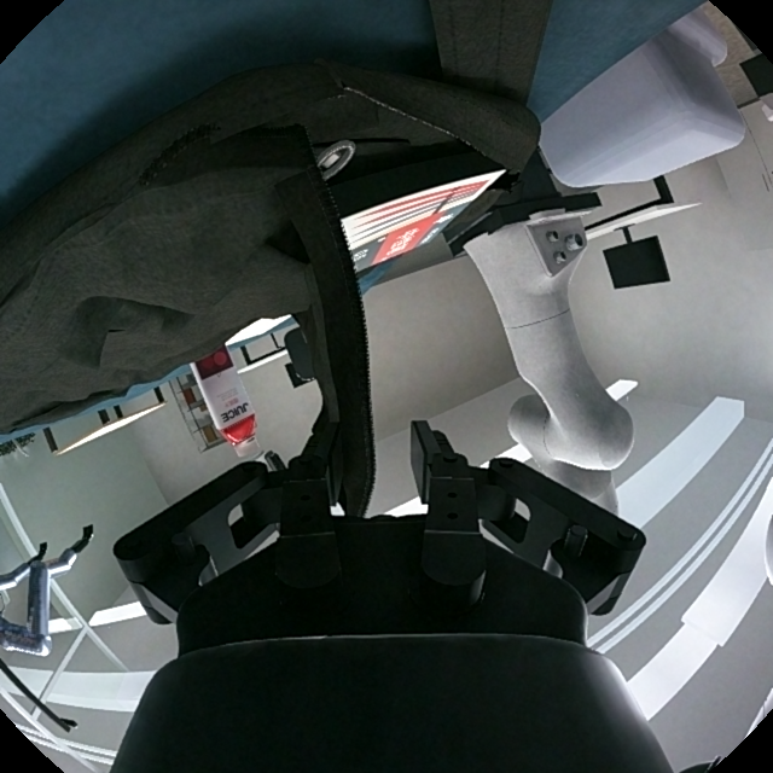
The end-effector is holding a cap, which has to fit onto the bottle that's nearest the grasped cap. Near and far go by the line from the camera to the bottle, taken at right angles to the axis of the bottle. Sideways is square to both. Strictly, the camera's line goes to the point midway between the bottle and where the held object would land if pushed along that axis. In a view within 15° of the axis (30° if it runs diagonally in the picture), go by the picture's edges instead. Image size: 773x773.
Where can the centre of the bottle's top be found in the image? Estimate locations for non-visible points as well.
(249, 451)
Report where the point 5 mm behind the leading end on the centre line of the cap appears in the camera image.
(253, 459)
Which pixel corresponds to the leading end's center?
(252, 456)
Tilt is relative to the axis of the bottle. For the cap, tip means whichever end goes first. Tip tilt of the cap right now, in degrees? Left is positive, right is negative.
+6.6°
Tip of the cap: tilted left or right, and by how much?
Left by 6.6°
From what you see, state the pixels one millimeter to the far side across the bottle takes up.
0.1
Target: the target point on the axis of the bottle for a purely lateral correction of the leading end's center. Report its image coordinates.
(251, 457)
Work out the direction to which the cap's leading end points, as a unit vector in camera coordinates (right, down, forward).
[-0.47, -0.86, -0.17]
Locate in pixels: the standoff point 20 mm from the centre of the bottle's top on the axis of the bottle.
(254, 463)
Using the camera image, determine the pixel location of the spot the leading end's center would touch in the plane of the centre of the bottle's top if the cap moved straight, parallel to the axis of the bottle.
(249, 451)
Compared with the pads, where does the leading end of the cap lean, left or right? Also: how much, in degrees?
Unclear from this view: probably between 60.0 degrees left and 15.0 degrees right. A closer look or another angle would help.
